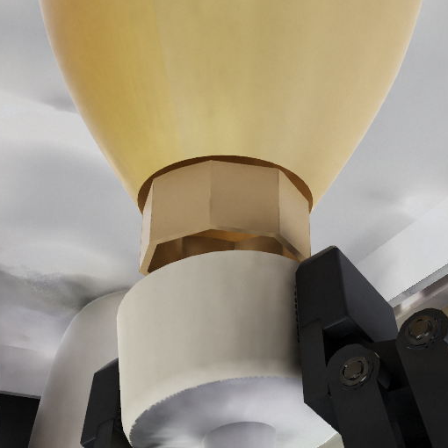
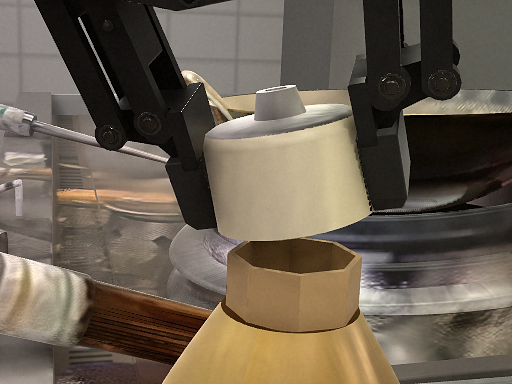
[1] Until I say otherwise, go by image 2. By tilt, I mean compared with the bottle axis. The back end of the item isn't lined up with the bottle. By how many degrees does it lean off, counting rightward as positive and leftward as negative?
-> -12°
